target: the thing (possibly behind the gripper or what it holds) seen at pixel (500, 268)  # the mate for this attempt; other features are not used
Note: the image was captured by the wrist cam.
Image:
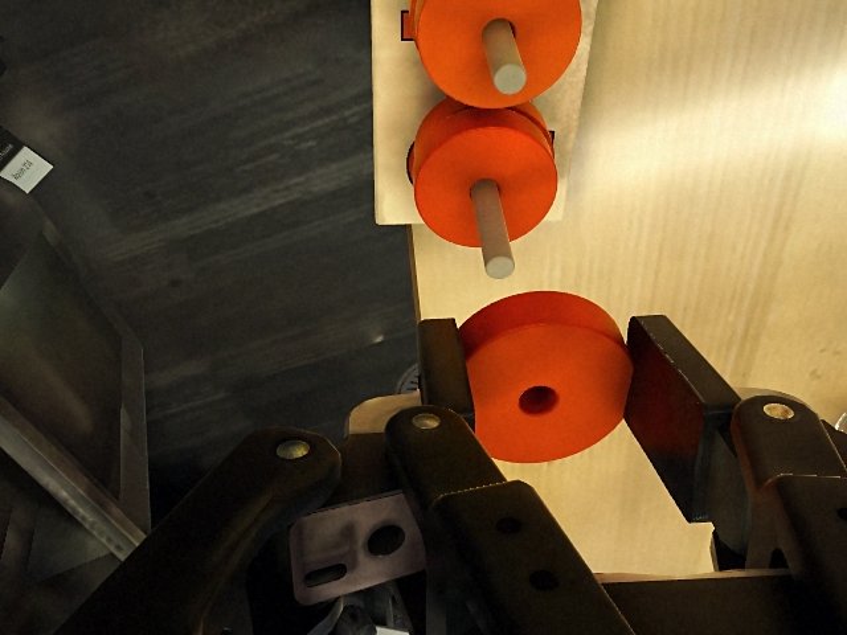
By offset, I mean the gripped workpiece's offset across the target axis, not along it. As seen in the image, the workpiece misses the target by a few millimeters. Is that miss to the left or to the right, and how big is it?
To the right, 2.3 mm
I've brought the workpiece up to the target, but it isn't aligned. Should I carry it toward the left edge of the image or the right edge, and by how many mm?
The left edge, 2.3 mm
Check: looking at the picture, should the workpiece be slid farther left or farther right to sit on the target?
Farther left
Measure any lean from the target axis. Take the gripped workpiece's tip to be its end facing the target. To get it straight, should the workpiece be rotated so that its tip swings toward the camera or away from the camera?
Toward the camera
